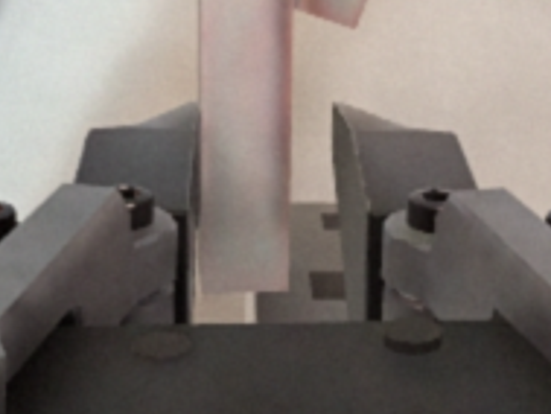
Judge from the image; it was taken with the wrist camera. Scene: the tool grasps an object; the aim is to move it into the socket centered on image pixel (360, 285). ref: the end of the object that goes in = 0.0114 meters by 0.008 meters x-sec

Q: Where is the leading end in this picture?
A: [242, 277]
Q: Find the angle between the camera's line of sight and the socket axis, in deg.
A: 69°
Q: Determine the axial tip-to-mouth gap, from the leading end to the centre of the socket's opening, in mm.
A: 5 mm
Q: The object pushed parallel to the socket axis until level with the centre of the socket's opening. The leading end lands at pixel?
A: [241, 313]
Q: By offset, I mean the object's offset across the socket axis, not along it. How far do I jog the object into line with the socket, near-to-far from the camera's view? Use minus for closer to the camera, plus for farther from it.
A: +11 mm
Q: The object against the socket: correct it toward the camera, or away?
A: away
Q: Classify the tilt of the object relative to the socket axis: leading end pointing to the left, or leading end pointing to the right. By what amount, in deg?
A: Right, 1°
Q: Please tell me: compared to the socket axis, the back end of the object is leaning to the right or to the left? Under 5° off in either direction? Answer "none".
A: none
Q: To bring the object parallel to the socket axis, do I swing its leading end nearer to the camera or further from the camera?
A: Nearer
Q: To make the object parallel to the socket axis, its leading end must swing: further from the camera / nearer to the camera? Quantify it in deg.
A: Nearer, 7°
